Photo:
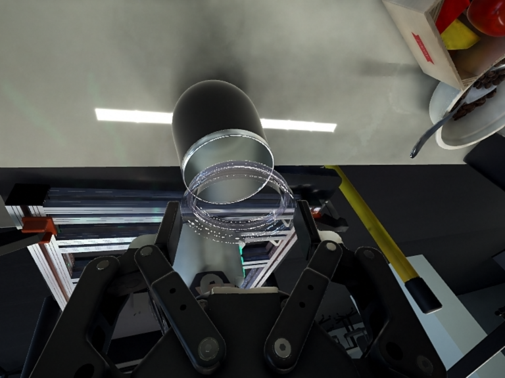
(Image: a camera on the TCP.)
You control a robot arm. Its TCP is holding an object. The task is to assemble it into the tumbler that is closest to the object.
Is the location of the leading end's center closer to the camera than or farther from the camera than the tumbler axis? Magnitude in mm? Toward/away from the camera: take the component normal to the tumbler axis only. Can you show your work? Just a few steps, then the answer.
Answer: Leading end at (239, 195), tumbler at (230, 173)
Gap along the axis ≈ 33.6 mm
Pushed straight in, it lands at (230, 165)
Its miss has a component of 7.7 px closer to the camera
Scale that way ≈ 0.88 px/mm
Offset = 7.7 / 0.88 = 8.8 mm
=> 8.8 mm closer
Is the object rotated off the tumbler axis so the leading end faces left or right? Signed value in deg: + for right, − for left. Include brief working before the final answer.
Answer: Leading end at (239, 195)
10 mm back along its center line: (239, 206)
If it were straight, that would be at (242, 206)
The difference has a component of 3.0 px left
At about 1.43 px/mm, that's 3.0 / 1.43 = 2.1 mm
Its back end leans asin(2.1 / 10) = 12° that way, so its leading end points right
=> 12
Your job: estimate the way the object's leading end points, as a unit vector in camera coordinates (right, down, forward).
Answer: [-0.05, -0.74, 0.67]
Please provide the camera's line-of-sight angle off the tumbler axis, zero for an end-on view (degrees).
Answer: 44
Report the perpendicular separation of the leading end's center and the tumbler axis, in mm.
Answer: 8.9
